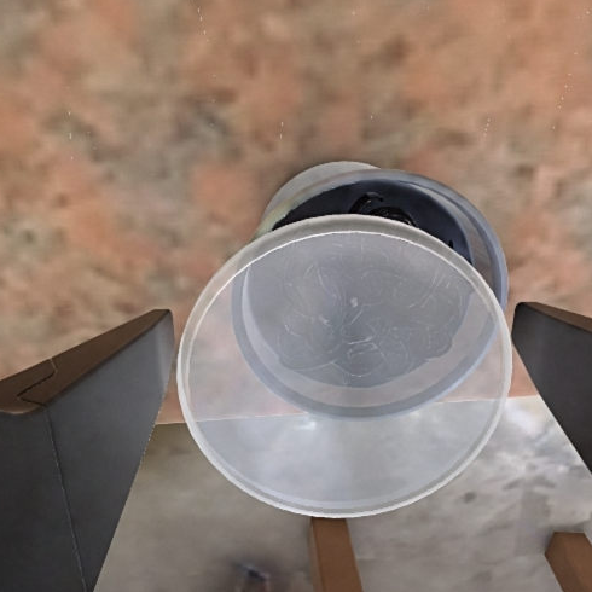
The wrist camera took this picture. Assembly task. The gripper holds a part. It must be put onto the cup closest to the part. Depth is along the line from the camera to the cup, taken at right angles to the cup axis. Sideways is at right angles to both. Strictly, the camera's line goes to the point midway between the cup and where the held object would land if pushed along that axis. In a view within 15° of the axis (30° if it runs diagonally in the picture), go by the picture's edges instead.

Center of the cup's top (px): (370, 310)
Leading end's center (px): (341, 372)
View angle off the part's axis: 31°
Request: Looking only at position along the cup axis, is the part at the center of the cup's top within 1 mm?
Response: No
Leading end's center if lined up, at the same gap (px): (384, 340)
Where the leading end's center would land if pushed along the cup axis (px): (333, 338)
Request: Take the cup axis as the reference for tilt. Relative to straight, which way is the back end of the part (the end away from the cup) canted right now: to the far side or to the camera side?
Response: Camera side
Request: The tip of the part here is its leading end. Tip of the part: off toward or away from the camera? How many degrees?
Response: Away, 4°
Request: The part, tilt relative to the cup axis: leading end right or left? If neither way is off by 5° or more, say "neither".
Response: neither
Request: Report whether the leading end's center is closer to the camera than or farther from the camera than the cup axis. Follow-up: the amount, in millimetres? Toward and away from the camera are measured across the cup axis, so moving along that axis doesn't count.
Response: Farther, 5.0 mm
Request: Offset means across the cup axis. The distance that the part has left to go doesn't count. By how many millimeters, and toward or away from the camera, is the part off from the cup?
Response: 5.0 mm away from the camera.
